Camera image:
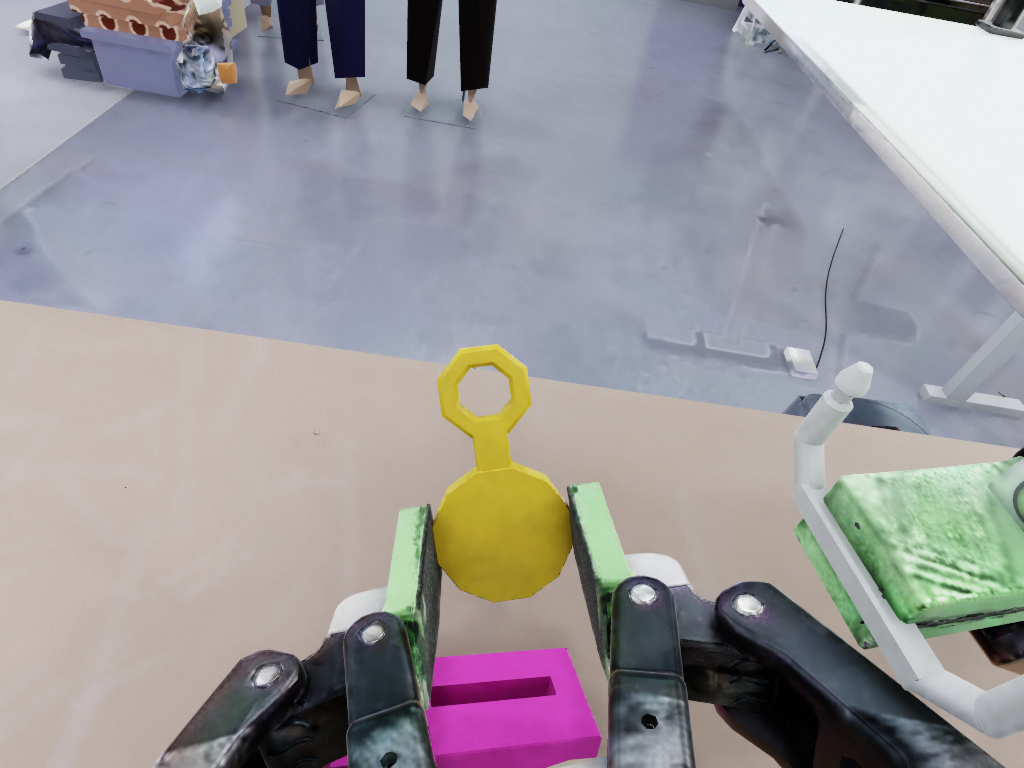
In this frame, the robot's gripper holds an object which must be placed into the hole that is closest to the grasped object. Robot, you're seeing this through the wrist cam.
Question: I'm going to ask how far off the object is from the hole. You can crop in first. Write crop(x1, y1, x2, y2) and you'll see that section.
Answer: crop(220, 218, 770, 768)
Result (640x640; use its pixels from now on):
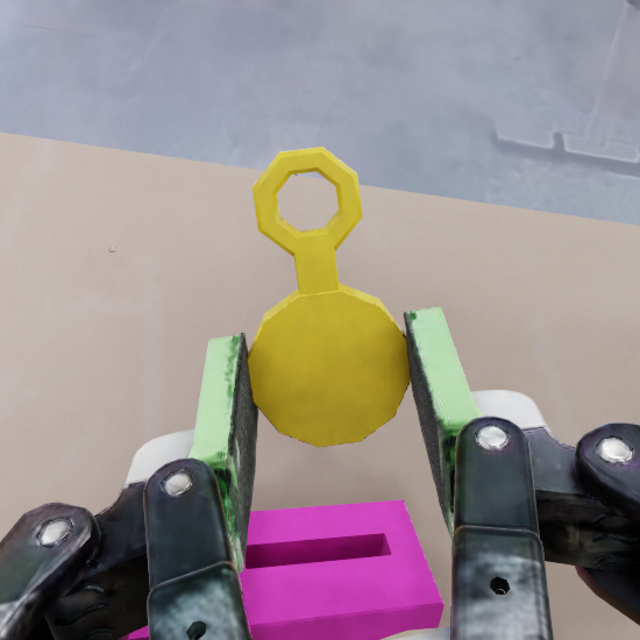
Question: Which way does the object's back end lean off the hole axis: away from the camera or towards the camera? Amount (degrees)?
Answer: away, 11 deg
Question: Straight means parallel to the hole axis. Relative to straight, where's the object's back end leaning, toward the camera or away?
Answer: It's leaning away from the camera.
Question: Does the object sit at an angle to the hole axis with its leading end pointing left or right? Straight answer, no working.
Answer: right
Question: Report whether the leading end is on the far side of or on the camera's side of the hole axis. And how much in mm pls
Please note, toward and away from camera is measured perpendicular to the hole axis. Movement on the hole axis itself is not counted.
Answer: far side, 0.6 mm
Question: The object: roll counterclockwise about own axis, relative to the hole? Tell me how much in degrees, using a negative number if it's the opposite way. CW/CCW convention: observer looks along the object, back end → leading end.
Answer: -10
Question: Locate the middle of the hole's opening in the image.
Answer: (318, 550)
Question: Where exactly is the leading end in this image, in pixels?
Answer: (338, 438)
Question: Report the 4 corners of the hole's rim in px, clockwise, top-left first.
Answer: (242, 545), (384, 533), (392, 555), (245, 569)
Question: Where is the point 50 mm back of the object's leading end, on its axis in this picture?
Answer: (311, 228)
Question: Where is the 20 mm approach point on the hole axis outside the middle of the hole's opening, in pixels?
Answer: (328, 488)
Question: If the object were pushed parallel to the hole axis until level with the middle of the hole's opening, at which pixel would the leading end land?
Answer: (320, 548)
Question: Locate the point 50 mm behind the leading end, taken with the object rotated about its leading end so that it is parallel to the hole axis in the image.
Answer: (371, 245)
